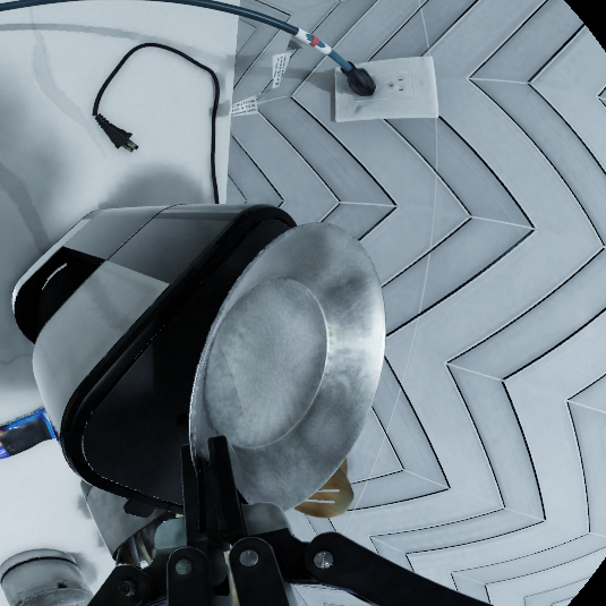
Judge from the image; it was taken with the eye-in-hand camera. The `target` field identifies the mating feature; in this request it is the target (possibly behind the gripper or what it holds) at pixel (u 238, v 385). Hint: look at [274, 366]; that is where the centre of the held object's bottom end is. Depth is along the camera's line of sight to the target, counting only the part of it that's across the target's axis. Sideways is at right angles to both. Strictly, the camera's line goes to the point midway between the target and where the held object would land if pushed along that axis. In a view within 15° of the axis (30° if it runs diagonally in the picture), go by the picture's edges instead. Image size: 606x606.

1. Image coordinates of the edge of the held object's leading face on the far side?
[315, 387]
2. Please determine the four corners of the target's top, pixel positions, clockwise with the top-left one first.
[277, 188], [331, 341], [210, 518], [40, 458]
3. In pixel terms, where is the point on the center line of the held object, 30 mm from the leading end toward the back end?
[326, 381]
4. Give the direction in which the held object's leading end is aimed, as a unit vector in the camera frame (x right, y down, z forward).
[-0.67, -0.09, 0.73]
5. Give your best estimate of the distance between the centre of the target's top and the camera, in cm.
16.3 cm
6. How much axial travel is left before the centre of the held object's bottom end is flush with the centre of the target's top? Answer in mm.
16 mm
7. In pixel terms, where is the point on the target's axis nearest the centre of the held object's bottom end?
[261, 397]
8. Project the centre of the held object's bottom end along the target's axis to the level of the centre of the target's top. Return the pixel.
[251, 356]
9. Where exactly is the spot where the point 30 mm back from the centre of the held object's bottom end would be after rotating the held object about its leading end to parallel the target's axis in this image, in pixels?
[327, 388]
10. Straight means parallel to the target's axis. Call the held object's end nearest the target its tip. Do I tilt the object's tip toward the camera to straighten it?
Yes.
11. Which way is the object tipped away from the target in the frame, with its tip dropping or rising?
dropping
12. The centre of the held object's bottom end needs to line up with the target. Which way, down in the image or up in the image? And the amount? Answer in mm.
down, 17 mm
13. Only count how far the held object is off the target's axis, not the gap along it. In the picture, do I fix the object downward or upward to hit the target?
Fix it downward in the picture.
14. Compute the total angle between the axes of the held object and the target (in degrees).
9 degrees
